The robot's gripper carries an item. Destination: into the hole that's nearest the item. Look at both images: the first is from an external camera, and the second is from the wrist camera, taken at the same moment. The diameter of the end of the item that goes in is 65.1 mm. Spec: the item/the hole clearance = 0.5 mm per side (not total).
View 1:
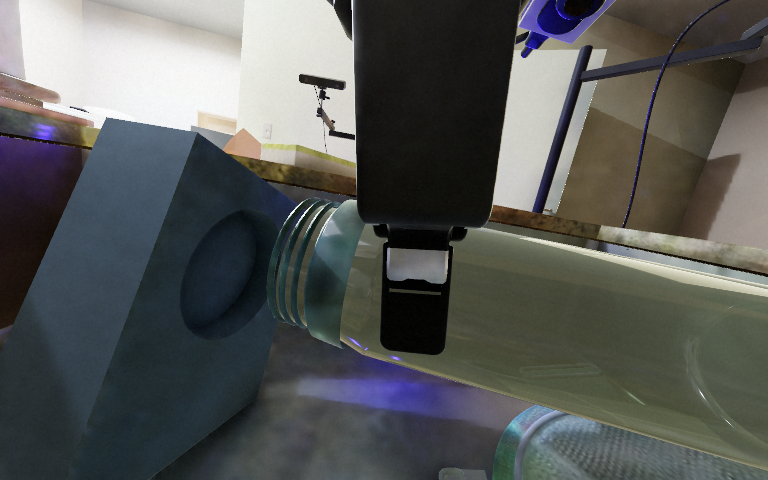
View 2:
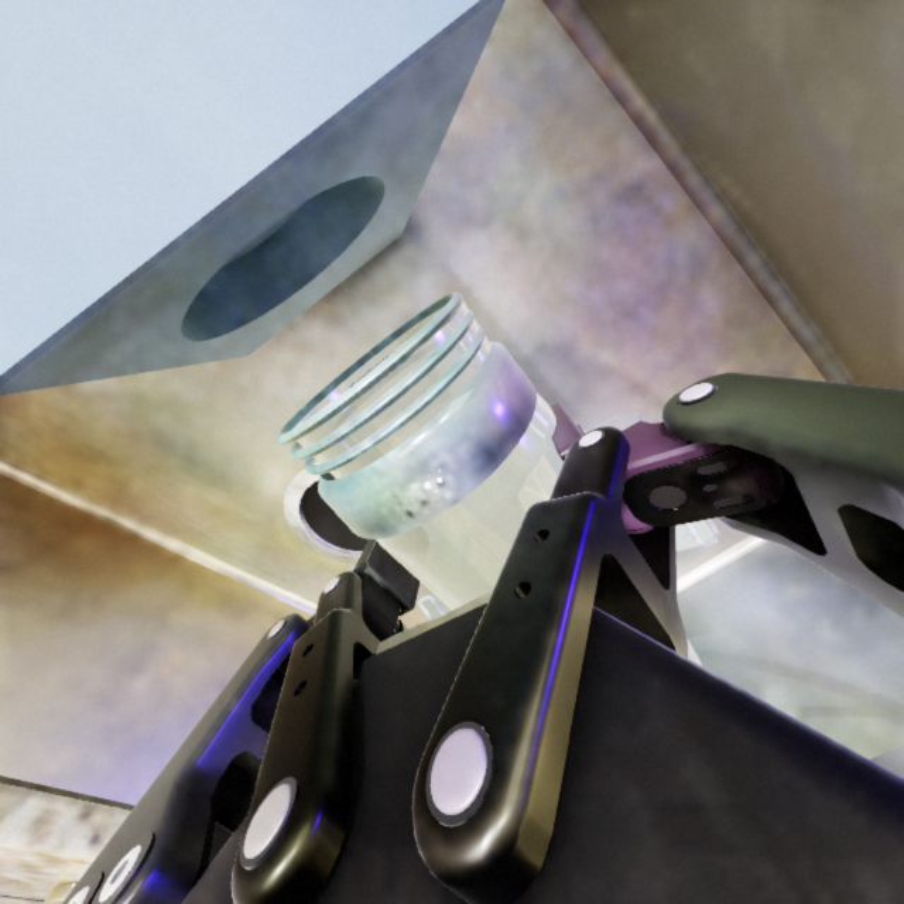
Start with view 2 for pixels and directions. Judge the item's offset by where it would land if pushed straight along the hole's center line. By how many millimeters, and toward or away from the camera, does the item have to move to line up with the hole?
14.0 mm away from the camera.
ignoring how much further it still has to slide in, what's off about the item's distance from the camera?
it's too close
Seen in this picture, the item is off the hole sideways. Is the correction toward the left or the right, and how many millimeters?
Toward the right, 0.7 mm
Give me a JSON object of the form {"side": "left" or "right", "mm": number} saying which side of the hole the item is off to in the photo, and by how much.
{"side": "left", "mm": 0.7}
